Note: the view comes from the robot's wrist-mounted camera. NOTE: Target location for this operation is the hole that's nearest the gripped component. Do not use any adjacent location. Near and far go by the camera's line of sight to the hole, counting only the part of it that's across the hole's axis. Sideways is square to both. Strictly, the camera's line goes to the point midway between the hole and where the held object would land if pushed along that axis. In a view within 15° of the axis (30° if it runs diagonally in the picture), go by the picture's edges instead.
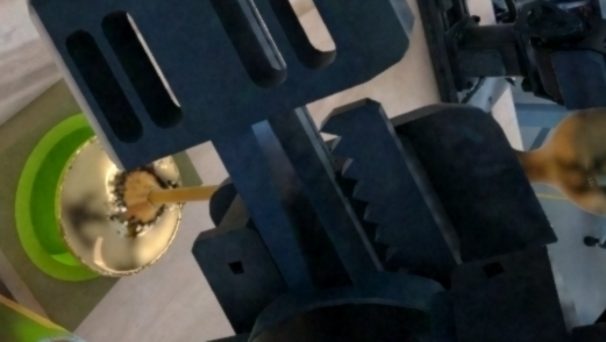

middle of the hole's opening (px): (92, 193)
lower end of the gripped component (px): (121, 199)
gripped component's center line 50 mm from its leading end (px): (179, 195)
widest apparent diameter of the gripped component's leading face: 147 px
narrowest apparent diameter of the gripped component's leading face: 124 px
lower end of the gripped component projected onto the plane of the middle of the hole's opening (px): (95, 193)

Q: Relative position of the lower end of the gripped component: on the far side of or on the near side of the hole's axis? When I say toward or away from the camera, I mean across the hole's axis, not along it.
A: far side

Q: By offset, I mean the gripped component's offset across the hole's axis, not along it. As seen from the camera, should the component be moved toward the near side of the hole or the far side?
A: near

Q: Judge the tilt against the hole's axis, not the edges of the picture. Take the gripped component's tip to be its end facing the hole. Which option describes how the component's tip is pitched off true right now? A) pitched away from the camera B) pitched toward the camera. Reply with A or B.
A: A

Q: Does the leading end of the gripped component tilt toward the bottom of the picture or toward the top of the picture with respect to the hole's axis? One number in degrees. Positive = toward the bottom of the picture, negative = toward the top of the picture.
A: 8.2
